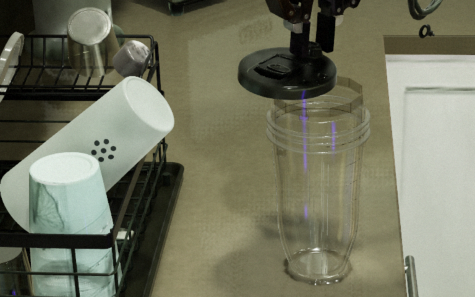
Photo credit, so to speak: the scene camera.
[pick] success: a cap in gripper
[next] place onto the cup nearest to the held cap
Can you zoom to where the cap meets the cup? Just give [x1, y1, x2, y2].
[170, 0, 430, 260]
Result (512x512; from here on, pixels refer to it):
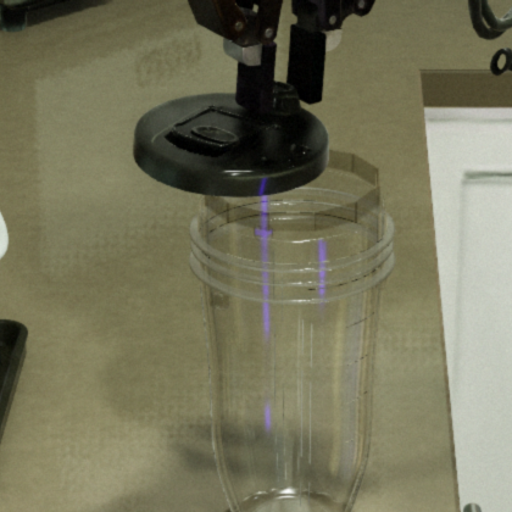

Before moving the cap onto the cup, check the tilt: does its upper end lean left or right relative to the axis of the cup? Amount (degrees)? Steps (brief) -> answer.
Leading end at (230, 154)
20 mm back along its center line: (232, 118)
If it were straight, that would be at (230, 117)
The difference has a component of 2.0 px right
At about 2.02 px/mm, that's 2.0 / 2.02 = 1.0 mm
Its upper end leans asin(1.0 / 20) = 3° that way, so its leading end points left
=> Right, 3°

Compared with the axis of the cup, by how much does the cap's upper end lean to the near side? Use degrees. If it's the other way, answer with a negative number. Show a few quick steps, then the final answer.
If it were straight, the cap would be seen about 68° from end-on
It's seen about 65° from end-on
Its upper end leans 68 - 65 = 3° to the near side, so its leading end points to the far side
=> 3

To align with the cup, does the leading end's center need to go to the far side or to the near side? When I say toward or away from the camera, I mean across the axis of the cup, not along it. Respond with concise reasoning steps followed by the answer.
Leading end at (230, 154), cup at (291, 177)
Gap along the axis ≈ 9.9 mm
Pushed straight on, it lands at (230, 173)
Its miss has a component of 5.3 px to the far side
Scale that way ≈ 0.77 px/mm
Offset = 5.3 / 0.77 = 6.9 mm
=> Near side

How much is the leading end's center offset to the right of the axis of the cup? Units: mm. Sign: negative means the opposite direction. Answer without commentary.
-30.3

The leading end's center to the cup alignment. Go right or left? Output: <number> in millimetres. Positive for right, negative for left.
30.3

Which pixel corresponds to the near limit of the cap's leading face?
(229, 198)

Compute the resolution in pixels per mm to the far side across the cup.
0.8

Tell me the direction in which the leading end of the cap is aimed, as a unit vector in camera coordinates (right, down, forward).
[-0.01, 0.88, 0.48]
